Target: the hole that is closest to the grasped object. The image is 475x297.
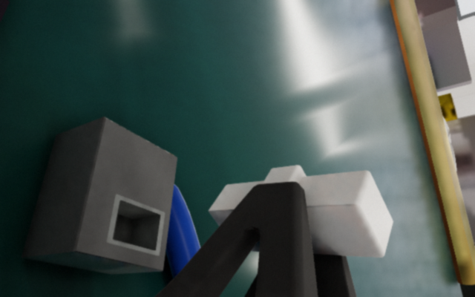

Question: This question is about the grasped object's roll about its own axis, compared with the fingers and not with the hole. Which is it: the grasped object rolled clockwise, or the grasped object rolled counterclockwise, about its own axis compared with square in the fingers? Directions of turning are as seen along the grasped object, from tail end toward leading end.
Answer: Clockwise
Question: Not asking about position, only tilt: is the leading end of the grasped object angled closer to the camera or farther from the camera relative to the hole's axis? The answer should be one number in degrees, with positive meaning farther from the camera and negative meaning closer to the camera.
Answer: 8.8
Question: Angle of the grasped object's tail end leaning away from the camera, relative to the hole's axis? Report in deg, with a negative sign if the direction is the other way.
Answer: -8.8
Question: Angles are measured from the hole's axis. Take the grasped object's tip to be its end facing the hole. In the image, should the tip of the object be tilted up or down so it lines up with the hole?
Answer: down
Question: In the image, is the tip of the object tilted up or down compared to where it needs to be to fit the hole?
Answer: up
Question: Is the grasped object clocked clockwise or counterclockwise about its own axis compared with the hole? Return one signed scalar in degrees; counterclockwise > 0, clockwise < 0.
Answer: -29.7
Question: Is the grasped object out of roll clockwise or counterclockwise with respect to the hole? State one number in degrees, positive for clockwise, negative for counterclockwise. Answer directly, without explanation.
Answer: 29.7
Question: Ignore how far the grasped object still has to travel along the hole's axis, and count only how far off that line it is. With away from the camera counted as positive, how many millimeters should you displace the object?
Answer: -7 mm
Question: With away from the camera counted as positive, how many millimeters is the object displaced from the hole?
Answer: 7 mm
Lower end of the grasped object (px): [230, 217]
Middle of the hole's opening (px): [138, 226]
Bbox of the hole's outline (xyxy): [112, 199, 160, 250]
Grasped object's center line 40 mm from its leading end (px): [346, 214]
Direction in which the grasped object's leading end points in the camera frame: [-0.75, 0.14, 0.65]
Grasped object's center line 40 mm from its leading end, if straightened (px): [353, 200]
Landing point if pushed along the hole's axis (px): [153, 228]
